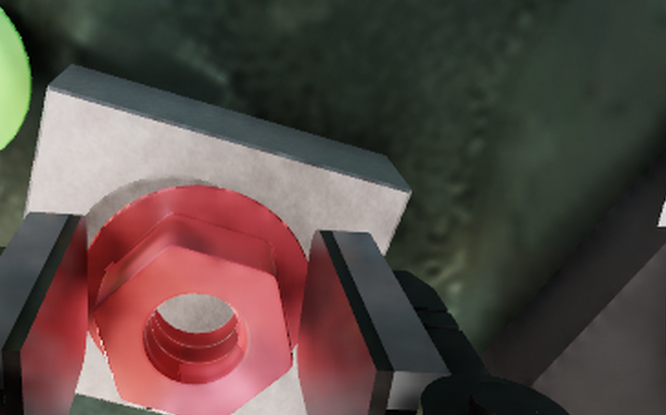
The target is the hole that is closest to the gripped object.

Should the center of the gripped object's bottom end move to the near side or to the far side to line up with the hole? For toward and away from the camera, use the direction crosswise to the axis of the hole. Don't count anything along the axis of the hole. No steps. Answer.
far side

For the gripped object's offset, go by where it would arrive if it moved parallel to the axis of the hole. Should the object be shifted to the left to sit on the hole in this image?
Yes

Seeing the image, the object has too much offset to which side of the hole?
The right

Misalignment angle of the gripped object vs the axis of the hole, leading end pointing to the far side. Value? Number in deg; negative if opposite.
+1
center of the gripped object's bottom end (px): (196, 295)
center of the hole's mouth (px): (173, 278)
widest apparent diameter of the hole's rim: 214 px
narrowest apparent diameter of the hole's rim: 192 px
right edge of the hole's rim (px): (278, 288)
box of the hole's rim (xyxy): [66, 175, 279, 369]
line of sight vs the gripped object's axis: 26°
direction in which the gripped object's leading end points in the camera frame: [-0.01, -0.43, 0.90]
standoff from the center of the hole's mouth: 2.80 cm
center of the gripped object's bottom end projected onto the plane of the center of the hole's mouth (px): (199, 226)
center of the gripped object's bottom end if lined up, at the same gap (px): (163, 357)
